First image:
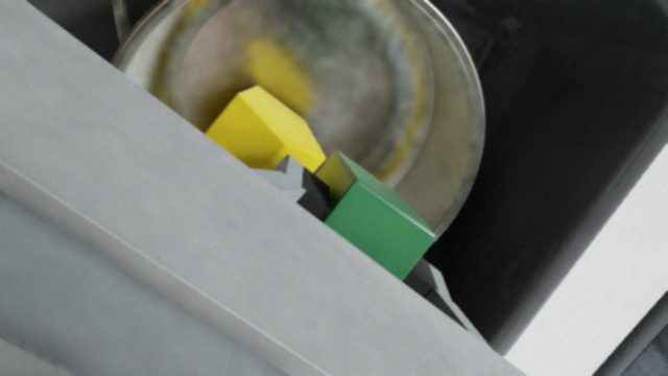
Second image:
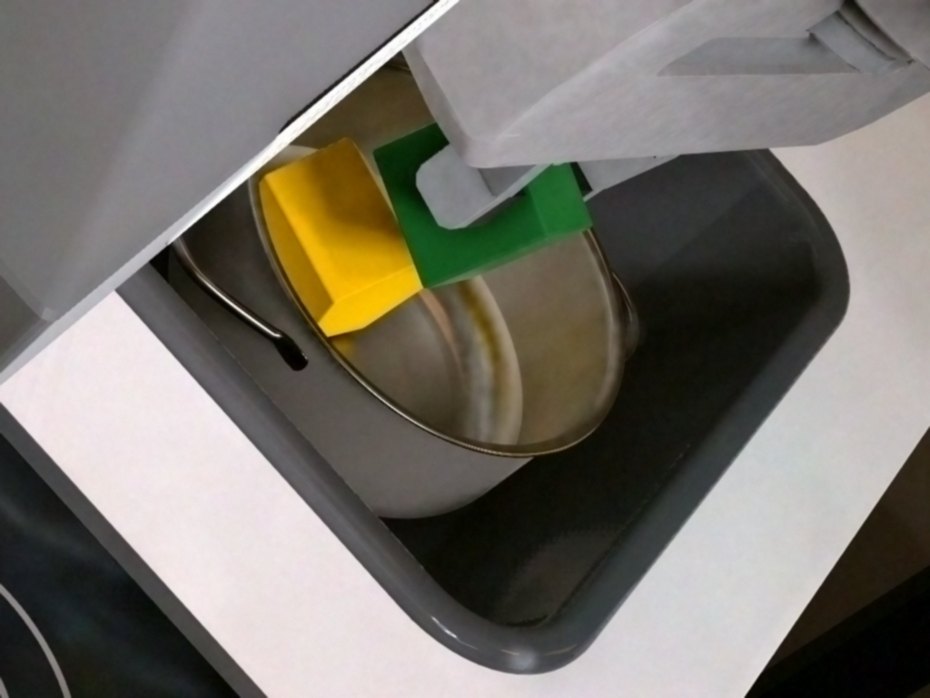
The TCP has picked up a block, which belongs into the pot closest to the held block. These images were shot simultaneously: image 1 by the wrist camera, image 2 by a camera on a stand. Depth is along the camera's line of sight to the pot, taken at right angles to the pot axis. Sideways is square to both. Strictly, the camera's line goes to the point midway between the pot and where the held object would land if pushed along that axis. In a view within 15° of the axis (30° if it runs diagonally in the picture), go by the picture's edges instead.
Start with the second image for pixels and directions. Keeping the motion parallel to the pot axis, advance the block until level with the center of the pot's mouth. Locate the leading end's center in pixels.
(393, 240)
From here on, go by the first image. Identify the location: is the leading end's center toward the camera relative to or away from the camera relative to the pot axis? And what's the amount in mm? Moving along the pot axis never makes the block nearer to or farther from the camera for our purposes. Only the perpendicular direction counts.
away, 16 mm
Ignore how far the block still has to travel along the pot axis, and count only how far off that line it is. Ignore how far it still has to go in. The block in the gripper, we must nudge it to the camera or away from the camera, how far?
To the camera, 16 mm.
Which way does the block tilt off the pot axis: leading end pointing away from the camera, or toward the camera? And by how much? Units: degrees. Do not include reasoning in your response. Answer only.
away, 17°
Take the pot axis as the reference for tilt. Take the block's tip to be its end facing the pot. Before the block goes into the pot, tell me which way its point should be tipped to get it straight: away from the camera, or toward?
Toward
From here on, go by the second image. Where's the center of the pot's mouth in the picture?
(443, 247)
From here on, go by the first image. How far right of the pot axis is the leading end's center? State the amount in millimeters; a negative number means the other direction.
6
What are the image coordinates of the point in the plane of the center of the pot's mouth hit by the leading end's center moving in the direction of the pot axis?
(328, 198)
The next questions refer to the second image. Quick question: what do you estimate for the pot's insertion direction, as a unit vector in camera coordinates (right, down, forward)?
[-0.61, 0.49, 0.62]
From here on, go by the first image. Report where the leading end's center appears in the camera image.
(333, 219)
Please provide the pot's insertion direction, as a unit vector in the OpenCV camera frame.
[-0.14, -0.52, 0.84]
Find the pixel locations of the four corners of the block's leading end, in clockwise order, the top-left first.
(335, 148), (401, 195), (331, 286), (264, 243)
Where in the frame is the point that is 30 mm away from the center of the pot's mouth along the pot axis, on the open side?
(310, 216)
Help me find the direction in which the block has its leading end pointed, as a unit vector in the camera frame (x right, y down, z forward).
[-0.13, -0.25, 0.96]
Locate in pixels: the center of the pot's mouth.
(300, 162)
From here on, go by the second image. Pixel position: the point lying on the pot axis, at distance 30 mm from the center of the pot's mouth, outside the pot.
(515, 186)
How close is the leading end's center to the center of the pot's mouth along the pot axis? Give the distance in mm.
12 mm
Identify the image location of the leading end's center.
(421, 215)
